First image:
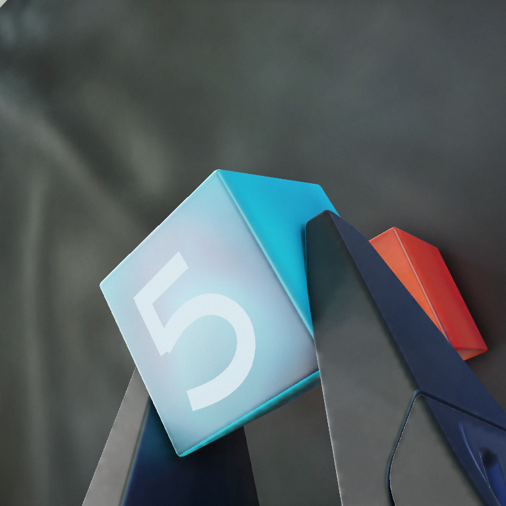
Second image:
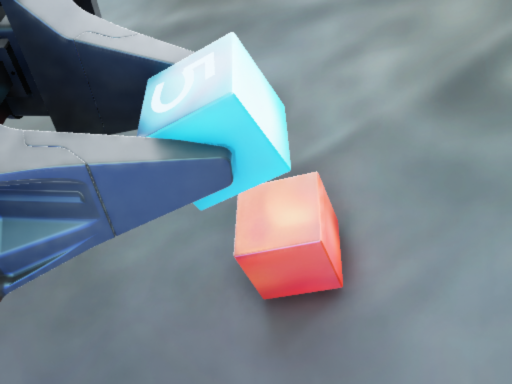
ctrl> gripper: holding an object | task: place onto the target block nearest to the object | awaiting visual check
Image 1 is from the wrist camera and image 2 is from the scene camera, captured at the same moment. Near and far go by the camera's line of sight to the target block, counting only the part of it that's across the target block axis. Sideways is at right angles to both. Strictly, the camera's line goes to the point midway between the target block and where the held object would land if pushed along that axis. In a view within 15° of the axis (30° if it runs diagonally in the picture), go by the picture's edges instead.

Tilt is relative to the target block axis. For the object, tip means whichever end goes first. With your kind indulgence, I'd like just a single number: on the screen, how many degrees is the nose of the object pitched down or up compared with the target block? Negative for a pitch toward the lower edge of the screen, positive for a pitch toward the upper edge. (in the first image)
+11°

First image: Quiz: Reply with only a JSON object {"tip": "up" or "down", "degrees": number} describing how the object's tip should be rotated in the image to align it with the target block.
{"tip": "down", "degrees": 11}

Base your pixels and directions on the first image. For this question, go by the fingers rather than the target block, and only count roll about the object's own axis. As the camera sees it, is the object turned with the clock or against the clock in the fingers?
against

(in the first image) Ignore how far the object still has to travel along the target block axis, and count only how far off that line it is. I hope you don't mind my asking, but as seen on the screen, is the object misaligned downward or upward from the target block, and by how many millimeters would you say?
Upward, 1 mm

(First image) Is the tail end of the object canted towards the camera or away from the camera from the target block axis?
towards

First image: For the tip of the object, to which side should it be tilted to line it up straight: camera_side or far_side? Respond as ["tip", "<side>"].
["tip", "camera_side"]

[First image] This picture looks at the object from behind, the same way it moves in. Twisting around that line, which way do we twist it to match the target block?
Clockwise.

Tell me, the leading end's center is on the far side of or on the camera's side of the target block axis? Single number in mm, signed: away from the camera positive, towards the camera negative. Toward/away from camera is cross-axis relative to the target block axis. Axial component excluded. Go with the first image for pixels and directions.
-1

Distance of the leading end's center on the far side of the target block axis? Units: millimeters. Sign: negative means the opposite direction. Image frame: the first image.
-1

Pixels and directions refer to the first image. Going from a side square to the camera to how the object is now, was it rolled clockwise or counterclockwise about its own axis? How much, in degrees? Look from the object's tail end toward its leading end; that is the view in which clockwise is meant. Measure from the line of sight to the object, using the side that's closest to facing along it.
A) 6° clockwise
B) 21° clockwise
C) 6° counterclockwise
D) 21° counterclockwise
D
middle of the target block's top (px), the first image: (363, 312)
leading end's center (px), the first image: (301, 297)
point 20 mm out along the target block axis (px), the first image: (320, 305)
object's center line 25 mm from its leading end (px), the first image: (217, 314)
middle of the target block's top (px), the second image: (276, 212)
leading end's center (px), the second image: (244, 157)
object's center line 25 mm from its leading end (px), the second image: (195, 97)
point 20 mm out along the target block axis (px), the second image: (256, 174)
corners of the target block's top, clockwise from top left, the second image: (237, 187), (318, 169), (322, 241), (232, 257)
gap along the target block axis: 30 mm
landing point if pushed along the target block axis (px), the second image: (276, 216)
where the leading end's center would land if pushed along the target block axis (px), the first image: (370, 310)
